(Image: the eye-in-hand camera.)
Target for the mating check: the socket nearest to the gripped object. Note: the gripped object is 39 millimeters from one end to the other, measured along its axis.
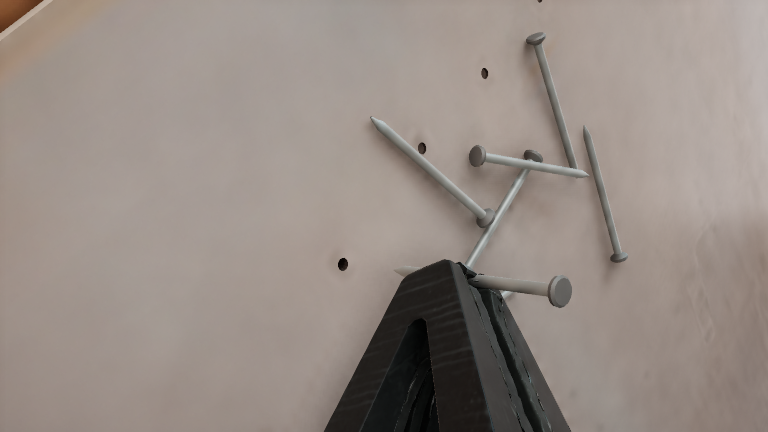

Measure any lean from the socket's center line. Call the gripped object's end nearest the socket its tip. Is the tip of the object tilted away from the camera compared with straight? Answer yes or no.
yes
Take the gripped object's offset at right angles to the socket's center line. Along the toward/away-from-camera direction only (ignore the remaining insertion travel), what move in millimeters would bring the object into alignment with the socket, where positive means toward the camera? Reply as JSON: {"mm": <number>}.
{"mm": 6}
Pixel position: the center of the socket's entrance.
[343, 264]
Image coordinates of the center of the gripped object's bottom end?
[394, 270]
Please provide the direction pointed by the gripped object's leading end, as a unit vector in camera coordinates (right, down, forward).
[-0.62, -0.02, 0.79]
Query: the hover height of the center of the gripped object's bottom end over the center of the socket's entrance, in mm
7
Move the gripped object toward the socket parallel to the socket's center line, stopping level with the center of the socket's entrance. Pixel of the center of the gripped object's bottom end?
[368, 267]
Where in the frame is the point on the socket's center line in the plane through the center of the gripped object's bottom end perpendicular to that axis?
[368, 267]
